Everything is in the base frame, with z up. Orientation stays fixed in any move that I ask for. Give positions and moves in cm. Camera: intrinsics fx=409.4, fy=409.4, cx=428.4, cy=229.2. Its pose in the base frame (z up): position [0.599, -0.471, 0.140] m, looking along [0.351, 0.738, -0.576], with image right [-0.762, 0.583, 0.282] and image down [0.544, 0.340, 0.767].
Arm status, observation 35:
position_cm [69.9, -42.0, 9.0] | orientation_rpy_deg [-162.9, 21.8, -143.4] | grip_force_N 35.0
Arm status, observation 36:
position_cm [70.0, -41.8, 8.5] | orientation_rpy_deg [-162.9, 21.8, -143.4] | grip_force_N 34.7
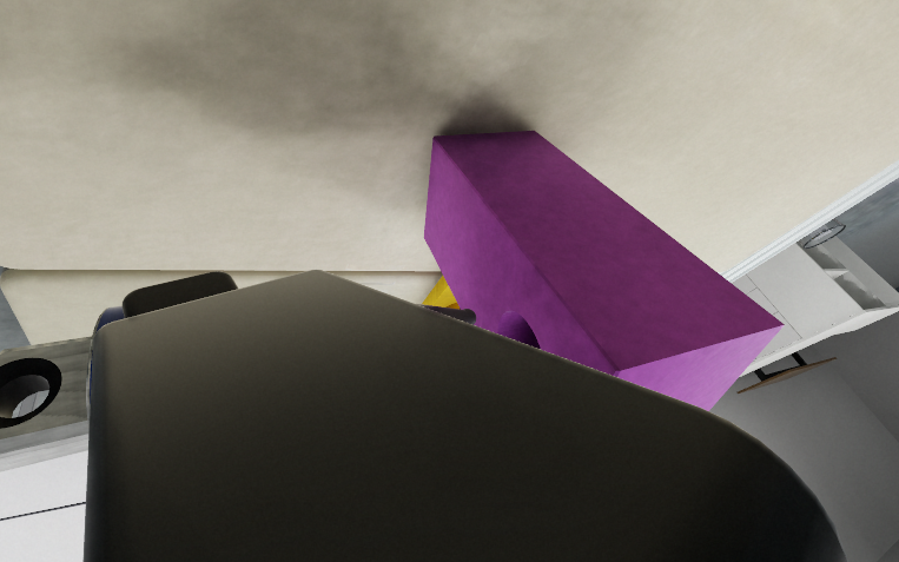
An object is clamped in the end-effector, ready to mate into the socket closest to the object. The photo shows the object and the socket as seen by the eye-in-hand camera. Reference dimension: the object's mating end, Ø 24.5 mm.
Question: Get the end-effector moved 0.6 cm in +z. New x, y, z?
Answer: [70.0, -41.8, 9.1]
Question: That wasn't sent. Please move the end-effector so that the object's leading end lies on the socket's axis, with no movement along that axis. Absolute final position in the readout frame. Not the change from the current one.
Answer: [70.3, -41.5, 10.0]
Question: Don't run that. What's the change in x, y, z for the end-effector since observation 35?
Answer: [0.1, 0.2, -0.5]
